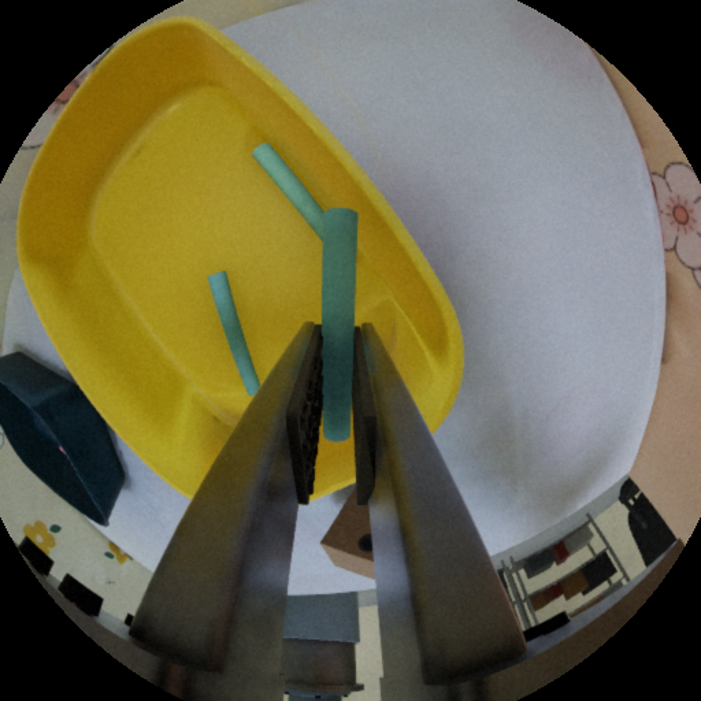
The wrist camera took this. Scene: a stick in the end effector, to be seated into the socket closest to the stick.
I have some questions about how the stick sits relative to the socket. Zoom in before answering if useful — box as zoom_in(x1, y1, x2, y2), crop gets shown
zoom_in(210, 310, 550, 650)
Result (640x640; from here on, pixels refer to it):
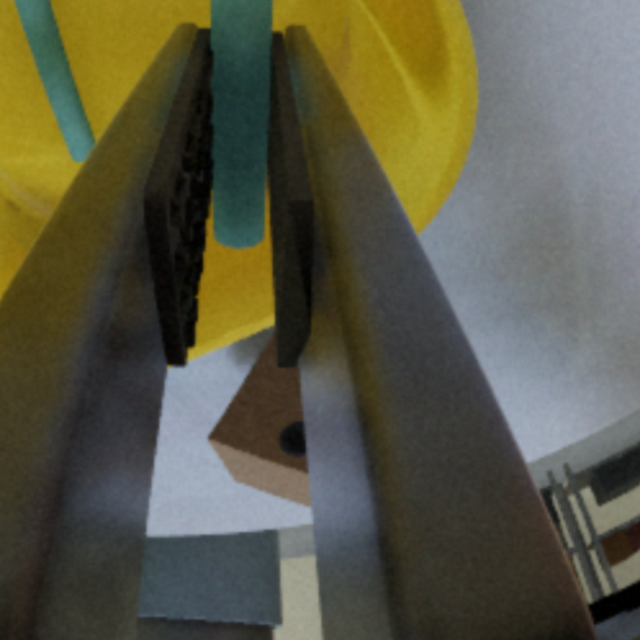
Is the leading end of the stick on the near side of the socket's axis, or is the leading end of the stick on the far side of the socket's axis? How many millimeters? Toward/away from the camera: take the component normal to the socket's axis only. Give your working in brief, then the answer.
Leading end at (238, 237), socket at (300, 438)
Gap along the axis ≈ 90.8 mm
Pushed straight in, it lands at (307, 450)
Its miss has a component of 13.6 px to the near side
Scale that way ≈ 2.69 px/mm
Offset = 13.6 / 2.69 = 5.1 mm
So: near side, 5.1 mm
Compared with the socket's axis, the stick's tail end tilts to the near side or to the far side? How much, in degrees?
far side, 9 degrees
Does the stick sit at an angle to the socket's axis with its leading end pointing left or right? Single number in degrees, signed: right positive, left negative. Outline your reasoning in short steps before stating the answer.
Leading end at (238, 237)
30 mm back along its center line: (240, 75)
If it were straight, that would be at (196, 89)
The difference has a component of 47.2 px right
At about 6.22 px/mm, that's 47.2 / 6.22 = 7.6 mm
Its tail end leans asin(7.6 / 30) = 15° that way, so its leading end points left
So: -15
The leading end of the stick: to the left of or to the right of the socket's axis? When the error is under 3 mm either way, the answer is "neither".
neither
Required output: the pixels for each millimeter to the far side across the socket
2.7
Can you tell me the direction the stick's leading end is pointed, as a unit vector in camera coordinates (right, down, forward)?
[-0.02, 0.98, 0.18]
